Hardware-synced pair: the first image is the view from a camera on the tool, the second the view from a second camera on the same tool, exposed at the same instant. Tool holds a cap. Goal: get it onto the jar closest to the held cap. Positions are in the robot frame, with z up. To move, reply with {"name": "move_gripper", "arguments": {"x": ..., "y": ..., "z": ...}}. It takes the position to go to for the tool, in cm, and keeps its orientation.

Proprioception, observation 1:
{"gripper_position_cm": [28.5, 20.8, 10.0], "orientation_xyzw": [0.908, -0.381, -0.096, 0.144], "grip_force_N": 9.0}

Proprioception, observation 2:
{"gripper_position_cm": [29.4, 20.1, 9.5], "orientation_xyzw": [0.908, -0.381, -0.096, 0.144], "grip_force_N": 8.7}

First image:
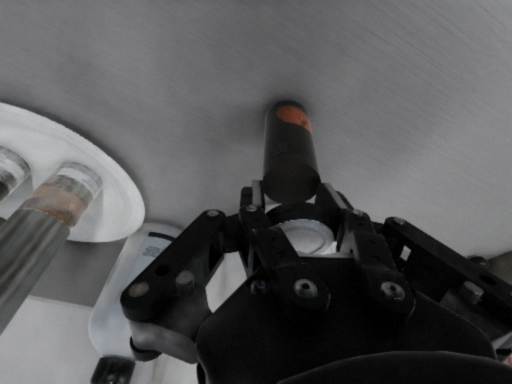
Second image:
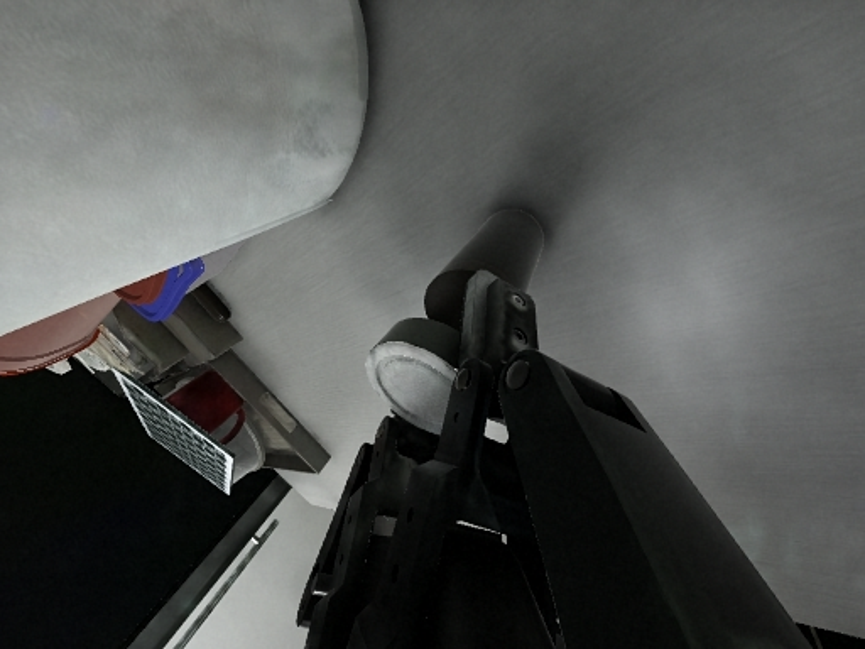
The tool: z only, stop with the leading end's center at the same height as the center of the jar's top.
{"name": "move_gripper", "arguments": {"x": 29.4, "y": 20.1, "z": 6.2}}
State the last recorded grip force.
8.7 N
